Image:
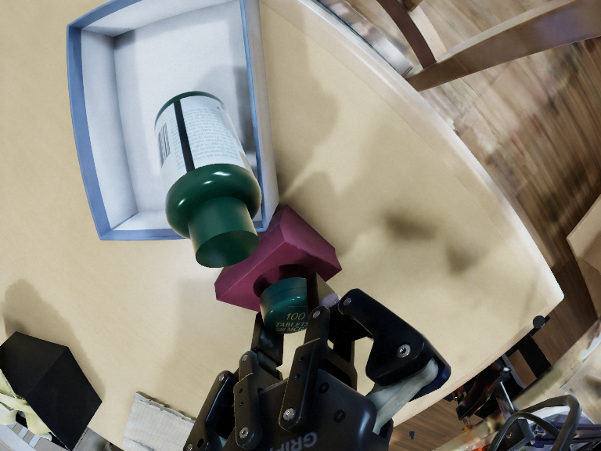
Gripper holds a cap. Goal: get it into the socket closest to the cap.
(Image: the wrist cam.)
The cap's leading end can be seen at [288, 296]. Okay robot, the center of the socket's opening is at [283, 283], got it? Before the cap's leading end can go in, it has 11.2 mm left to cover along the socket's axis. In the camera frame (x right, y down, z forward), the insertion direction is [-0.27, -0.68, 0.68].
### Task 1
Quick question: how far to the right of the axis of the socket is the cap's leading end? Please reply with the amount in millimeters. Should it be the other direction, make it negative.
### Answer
1
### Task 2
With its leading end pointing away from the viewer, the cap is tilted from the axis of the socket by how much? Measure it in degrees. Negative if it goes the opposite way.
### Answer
5
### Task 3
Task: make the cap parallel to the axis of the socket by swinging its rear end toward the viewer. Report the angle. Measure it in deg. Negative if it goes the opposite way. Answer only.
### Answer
-5
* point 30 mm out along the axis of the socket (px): [294, 321]
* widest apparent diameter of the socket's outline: 61 px
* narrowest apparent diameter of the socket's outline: 34 px
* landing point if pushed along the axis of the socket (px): [284, 283]
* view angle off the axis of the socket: 57°
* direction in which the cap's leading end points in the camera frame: [-0.28, -0.62, 0.74]
